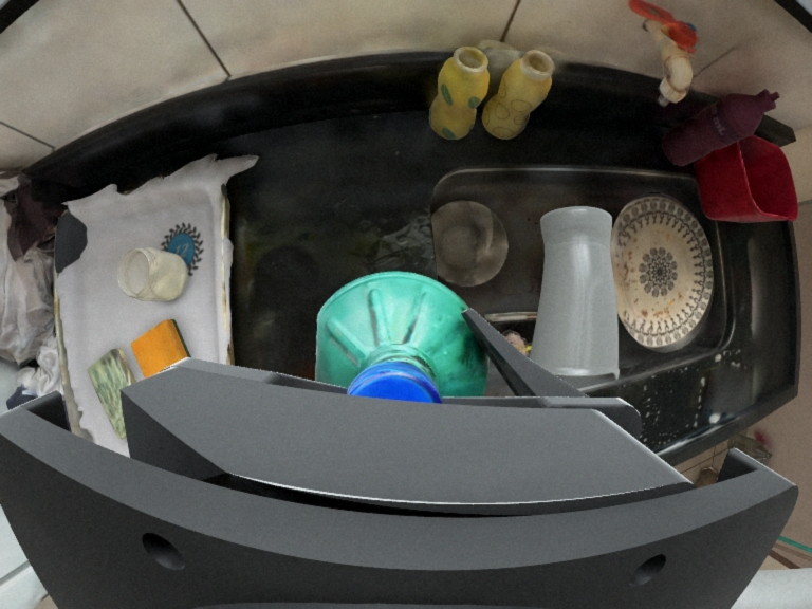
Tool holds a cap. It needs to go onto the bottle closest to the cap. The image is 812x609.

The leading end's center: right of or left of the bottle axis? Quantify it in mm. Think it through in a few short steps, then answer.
Leading end at (392, 408), bottle at (399, 396)
Gap along the axis ≈ 3.1 mm
Pushed straight on, it lands at (392, 406)
Its miss has a component of 7.9 px left
Scale that way ≈ 2.71 px/mm
Offset = 7.9 / 2.71 = 2.9 mm
So: Left, 2.9 mm
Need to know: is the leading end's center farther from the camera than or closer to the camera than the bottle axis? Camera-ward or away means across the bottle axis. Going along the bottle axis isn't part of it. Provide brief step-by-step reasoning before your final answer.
Leading end at (392, 408), bottle at (399, 396)
Gap along the axis ≈ 3.1 mm
Pushed straight on, it lands at (392, 406)
Its miss has a component of 9.6 px farther from the camera
Scale that way ≈ 2.59 px/mm
Offset = 9.6 / 2.59 = 3.7 mm
So: Farther
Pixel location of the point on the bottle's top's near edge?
(396, 359)
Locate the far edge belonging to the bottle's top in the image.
(402, 430)
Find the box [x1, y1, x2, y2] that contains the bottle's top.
[362, 359, 436, 430]
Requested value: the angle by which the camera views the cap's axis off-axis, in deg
12 degrees
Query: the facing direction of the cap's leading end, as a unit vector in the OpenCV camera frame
[-0.05, 0.09, 0.99]
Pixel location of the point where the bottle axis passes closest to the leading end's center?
(399, 398)
